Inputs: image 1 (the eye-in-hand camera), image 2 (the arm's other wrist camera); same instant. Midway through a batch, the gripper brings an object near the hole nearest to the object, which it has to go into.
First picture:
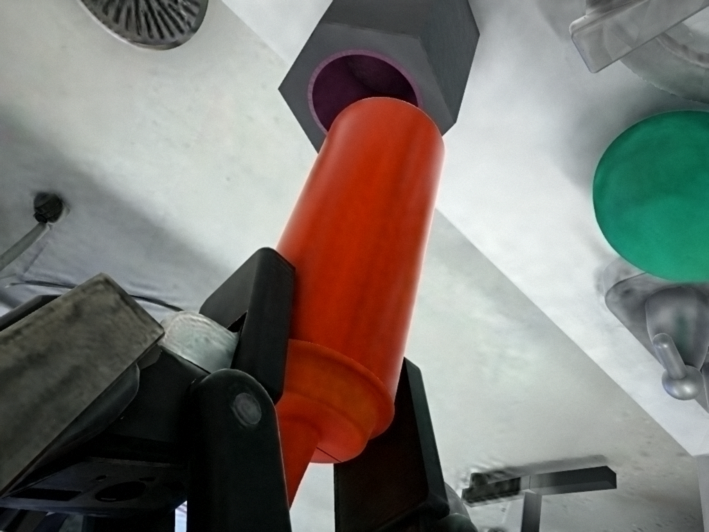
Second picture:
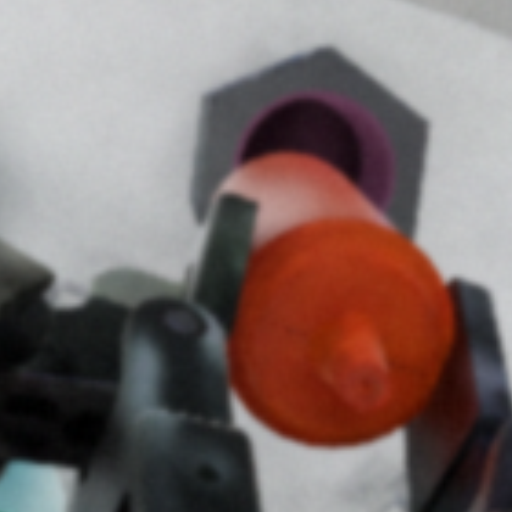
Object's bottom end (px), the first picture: (386, 149)
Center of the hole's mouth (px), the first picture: (364, 106)
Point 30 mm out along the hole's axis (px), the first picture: (339, 160)
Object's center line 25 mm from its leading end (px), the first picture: (368, 203)
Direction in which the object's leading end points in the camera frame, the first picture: [0.22, -0.70, 0.68]
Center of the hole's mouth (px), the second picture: (315, 172)
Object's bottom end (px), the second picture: (285, 231)
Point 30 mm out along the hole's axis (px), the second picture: (334, 182)
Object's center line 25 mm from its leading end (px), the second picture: (297, 254)
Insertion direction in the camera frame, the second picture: [-0.13, -0.06, 0.99]
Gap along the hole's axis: 28 mm
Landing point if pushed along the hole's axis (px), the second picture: (272, 217)
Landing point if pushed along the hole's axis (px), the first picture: (405, 98)
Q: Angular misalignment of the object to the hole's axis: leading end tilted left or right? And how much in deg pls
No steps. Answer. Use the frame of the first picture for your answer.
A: 2° left
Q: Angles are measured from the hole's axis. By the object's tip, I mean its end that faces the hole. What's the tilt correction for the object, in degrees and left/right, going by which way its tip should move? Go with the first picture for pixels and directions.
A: 2° right
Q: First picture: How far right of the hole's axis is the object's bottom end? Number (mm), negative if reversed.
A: 12
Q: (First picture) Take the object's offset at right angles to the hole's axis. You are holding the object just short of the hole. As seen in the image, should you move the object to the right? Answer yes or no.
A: No
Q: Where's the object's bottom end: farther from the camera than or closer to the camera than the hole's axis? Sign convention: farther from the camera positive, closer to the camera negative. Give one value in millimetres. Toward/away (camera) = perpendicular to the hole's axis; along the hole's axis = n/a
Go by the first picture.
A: -9
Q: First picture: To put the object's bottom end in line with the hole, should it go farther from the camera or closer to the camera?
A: Farther
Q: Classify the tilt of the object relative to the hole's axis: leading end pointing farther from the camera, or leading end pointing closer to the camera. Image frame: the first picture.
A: Farther
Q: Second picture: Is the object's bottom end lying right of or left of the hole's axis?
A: Left
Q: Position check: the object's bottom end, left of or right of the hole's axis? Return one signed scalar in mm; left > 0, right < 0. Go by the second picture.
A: 10
